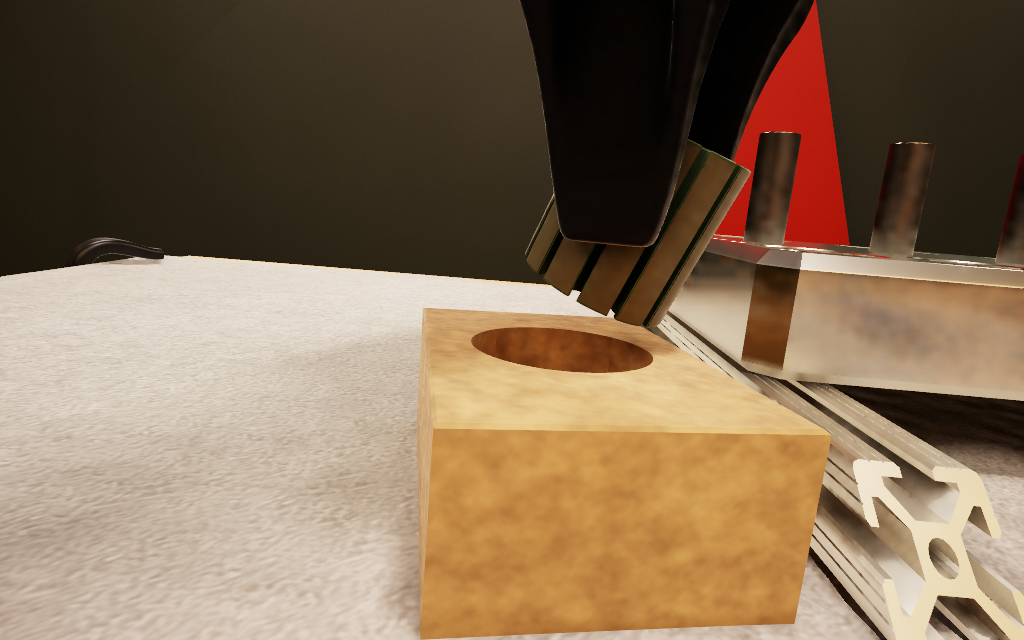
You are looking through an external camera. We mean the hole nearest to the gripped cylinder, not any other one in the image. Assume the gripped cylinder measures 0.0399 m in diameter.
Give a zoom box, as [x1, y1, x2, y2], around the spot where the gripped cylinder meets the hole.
[430, 120, 820, 510]
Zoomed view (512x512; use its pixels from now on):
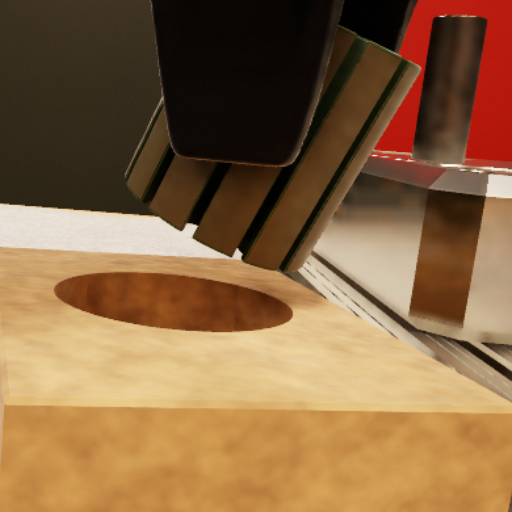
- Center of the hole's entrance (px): (172, 297)
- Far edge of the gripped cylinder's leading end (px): (219, 195)

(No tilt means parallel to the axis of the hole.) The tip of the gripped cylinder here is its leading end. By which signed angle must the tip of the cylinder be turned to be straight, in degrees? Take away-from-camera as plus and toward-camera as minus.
-9°

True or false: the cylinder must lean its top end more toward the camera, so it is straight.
False
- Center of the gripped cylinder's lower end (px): (213, 218)
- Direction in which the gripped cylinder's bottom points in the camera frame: [-0.41, 0.84, 0.36]
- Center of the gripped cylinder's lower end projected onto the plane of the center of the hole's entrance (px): (206, 285)
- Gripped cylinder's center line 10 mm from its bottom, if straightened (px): (218, 168)
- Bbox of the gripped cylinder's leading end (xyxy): [124, 169, 301, 273]
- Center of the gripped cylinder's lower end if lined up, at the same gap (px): (179, 224)
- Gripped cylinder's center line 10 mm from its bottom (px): (236, 175)

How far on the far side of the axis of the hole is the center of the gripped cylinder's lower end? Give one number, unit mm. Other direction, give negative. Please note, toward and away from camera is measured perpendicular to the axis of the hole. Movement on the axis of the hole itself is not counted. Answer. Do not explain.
14.6

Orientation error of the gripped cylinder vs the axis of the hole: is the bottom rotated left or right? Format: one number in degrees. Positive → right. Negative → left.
-21
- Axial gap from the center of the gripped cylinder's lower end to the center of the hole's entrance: 14.0 mm
